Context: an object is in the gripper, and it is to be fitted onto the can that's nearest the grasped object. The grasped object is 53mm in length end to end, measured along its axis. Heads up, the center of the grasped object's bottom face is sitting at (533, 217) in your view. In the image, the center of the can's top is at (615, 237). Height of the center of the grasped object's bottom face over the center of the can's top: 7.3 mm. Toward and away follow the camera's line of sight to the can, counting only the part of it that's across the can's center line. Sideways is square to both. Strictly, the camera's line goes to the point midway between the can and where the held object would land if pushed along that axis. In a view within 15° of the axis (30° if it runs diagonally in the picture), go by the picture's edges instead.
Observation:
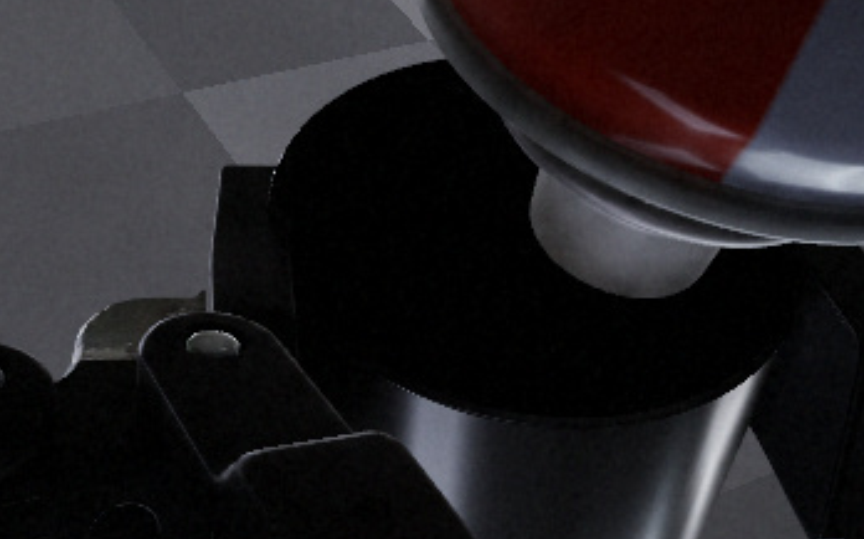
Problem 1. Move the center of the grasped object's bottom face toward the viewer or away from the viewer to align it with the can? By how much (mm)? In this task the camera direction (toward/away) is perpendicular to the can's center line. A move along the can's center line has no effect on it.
Toward, 7.3 mm
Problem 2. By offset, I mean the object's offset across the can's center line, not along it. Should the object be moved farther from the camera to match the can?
No
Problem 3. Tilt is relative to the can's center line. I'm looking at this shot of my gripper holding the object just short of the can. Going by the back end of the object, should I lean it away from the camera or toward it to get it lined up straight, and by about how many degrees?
Toward the camera, 4°
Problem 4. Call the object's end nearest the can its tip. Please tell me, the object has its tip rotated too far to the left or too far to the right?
Too far to the left.
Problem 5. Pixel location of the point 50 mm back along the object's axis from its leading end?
(468, 515)
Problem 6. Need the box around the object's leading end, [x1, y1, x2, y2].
[267, 53, 806, 425]
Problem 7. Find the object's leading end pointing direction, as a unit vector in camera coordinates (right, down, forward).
[0.03, -0.69, -0.72]
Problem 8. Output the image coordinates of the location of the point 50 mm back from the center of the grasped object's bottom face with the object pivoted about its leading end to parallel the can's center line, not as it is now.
(409, 516)
